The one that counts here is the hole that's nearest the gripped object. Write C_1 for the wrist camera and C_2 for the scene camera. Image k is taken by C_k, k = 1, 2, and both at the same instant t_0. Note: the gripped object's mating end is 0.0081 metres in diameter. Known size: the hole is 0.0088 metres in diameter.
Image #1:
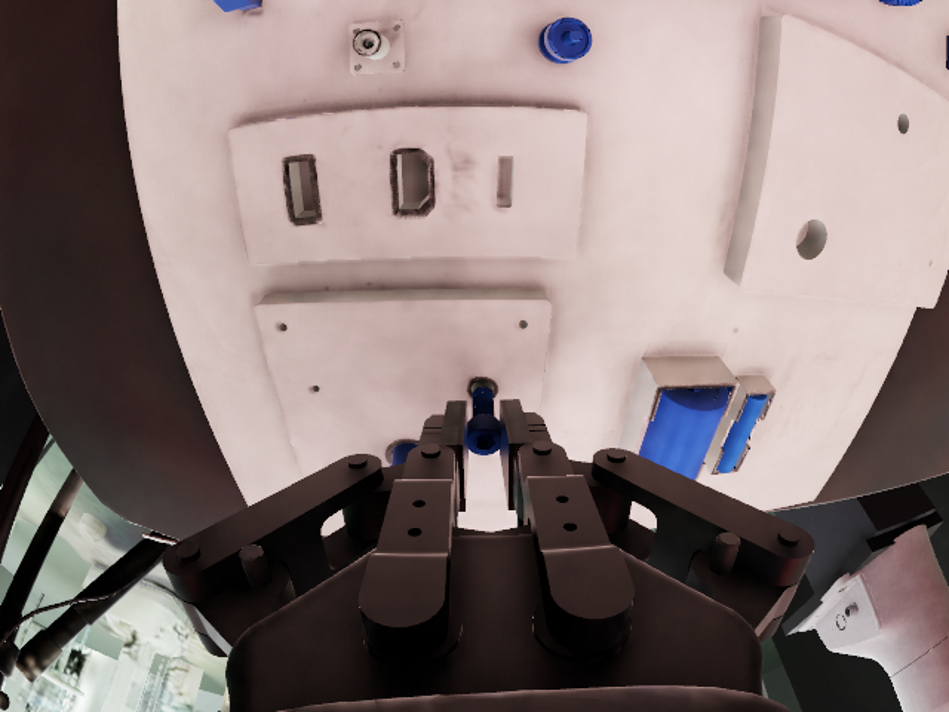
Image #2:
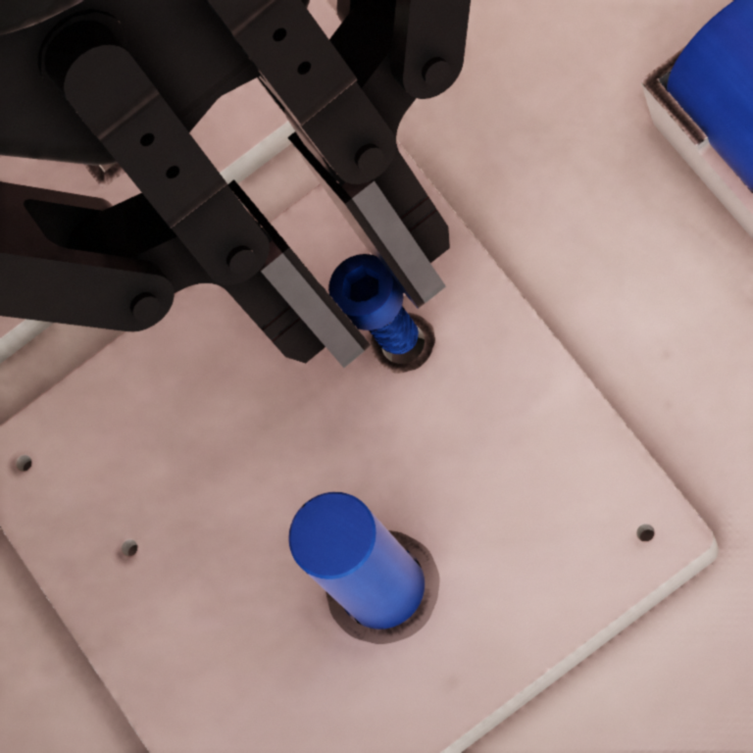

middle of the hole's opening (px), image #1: (482, 389)
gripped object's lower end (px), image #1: (482, 394)
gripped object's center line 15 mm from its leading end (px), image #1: (483, 418)
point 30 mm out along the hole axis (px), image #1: (485, 442)
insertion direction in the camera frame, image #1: [-0.02, -0.55, 0.84]
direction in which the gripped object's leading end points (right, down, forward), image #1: [-0.01, -0.51, 0.86]
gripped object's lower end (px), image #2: (398, 335)
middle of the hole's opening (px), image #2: (402, 342)
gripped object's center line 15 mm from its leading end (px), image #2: (378, 308)
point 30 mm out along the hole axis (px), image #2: (368, 291)
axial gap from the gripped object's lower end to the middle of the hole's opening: 3.5 mm
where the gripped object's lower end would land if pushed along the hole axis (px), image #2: (402, 341)
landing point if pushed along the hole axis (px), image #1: (482, 388)
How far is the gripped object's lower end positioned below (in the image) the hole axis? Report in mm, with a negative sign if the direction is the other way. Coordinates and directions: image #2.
-0.3
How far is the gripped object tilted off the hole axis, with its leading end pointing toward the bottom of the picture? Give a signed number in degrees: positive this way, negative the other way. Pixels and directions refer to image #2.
1.2
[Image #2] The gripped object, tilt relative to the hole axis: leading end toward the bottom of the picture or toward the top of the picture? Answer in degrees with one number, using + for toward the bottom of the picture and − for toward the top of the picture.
1.2
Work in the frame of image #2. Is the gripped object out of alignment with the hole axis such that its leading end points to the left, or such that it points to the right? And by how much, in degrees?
2.1° right
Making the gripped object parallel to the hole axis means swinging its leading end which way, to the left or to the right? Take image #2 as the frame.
left
